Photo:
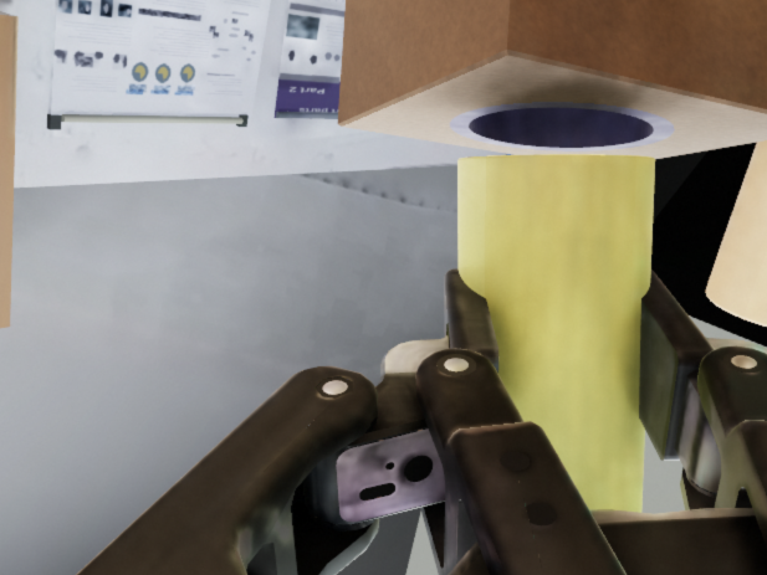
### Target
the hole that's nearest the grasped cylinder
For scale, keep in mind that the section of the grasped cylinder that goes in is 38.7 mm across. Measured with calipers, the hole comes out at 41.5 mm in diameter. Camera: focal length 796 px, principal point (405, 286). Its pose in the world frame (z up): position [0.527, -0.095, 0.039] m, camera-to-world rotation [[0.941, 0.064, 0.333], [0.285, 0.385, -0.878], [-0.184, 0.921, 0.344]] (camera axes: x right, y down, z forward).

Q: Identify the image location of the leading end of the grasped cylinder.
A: (553, 158)
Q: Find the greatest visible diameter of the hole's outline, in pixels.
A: 184
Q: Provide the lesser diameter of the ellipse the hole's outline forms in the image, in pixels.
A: 40
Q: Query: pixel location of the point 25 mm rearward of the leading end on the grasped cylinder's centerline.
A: (550, 284)
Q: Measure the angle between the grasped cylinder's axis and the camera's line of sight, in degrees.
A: 87.9
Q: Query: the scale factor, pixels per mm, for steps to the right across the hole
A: 4.5
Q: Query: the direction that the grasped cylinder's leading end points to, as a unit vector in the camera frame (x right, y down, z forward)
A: [0.00, -0.99, -0.12]
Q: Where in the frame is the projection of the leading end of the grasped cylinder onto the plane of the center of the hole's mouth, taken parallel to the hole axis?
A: (557, 104)
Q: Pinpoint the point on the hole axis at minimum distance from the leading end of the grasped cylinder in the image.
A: (556, 177)
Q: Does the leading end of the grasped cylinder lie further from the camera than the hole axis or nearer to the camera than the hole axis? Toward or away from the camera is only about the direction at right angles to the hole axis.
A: Nearer
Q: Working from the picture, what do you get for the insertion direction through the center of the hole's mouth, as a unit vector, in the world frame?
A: [0.00, -0.37, -0.93]
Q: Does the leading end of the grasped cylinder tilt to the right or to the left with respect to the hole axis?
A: Left
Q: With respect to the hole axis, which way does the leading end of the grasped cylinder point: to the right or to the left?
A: Left
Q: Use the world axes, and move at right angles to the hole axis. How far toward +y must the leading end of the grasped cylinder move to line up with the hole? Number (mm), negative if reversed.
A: -18.7
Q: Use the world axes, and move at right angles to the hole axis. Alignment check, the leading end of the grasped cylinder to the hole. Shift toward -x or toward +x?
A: +x
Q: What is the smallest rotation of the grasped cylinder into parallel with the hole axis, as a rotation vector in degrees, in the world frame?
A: [-6, -5, 2]
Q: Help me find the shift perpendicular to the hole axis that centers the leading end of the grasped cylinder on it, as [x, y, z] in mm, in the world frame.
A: [12.4, -18.7, 7.5]
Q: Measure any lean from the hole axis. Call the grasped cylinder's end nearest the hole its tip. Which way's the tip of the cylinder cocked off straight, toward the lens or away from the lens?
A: Toward
